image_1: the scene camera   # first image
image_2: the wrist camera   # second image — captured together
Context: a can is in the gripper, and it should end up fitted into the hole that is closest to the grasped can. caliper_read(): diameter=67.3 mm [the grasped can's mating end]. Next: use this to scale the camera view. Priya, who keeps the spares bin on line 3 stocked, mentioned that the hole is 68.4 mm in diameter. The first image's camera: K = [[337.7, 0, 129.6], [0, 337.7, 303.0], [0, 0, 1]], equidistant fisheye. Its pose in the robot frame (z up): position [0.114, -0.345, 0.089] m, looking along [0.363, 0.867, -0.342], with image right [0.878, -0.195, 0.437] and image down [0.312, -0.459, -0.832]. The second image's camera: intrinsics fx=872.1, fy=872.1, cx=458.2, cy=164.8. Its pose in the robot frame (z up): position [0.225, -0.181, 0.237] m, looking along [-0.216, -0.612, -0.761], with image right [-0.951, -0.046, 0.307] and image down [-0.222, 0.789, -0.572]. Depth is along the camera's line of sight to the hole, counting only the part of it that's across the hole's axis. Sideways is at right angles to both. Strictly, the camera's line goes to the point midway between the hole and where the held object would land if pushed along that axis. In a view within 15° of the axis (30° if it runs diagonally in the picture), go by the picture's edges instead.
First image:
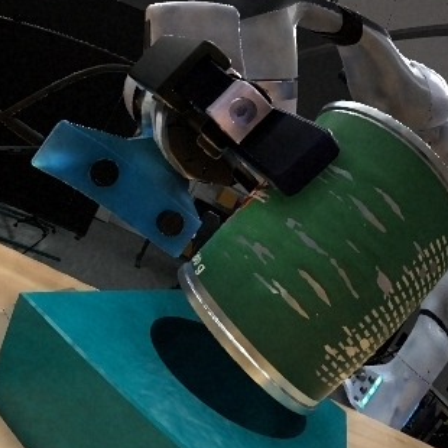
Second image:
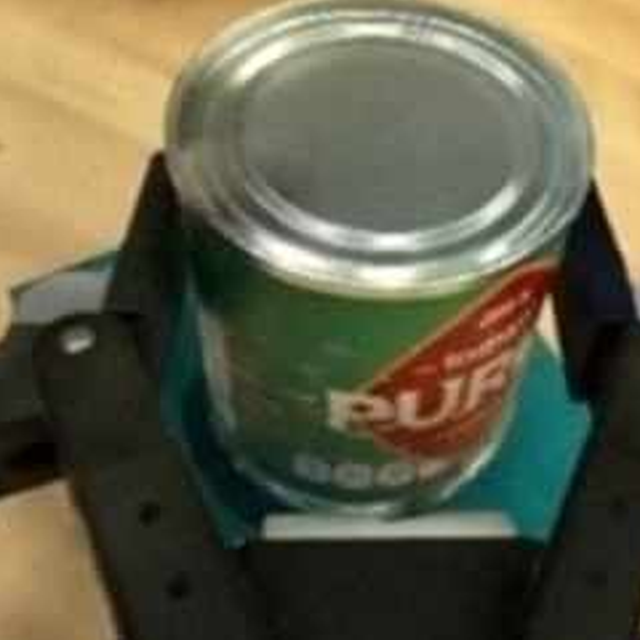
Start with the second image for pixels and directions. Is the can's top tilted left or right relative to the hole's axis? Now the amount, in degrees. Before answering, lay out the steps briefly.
Lower end at [364, 368]
50 mm back along its center line: [377, 219]
If it were straight, that would be at [428, 255]
The difference has a component of 62.2 px left
At about 5.63 px/mm, that's 62.2 / 5.63 = 11.0 mm
Its top leans asin(11.0 / 50) = 13° that way, so its lower end points right
=> Left, 13 deg

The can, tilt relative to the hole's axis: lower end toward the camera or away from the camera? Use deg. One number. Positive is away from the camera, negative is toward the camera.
-3

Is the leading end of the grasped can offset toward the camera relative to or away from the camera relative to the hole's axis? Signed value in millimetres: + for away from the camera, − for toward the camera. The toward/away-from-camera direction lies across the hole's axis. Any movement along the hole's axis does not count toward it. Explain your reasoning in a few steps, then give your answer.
The second image: lower end at [364, 368], hole at [335, 392]
The first image: lower end at [248, 337], hole at [233, 370]
Let g be the gap along the axis, d the offset away from the second image's camera, and s the offset to the right in the second image
s ≈ 3.1 mm
In the second image it looks 7.4 mm out along the axis: 0.41 g + 0.91 d - 0.02 s = 7.4
In the first image it looks 12.3 mm out along the axis: 0.94 g - 0.32 d - 0.15 s = 12.3
Solving: g = 14.2 mm, d = 1.8 mm
=> +1.8
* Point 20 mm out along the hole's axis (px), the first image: [263, 325]
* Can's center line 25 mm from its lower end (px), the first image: [300, 285]
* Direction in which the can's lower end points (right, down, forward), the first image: [-0.62, 0.70, 0.37]
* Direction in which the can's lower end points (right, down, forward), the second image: [-0.12, 0.70, 0.71]
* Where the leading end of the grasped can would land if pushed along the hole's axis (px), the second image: [351, 392]
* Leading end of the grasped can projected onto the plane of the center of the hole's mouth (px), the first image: [226, 369]

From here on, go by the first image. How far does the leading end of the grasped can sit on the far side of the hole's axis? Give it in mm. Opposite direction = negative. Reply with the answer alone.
-2.9

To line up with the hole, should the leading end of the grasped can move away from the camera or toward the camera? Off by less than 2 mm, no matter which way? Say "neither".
Away
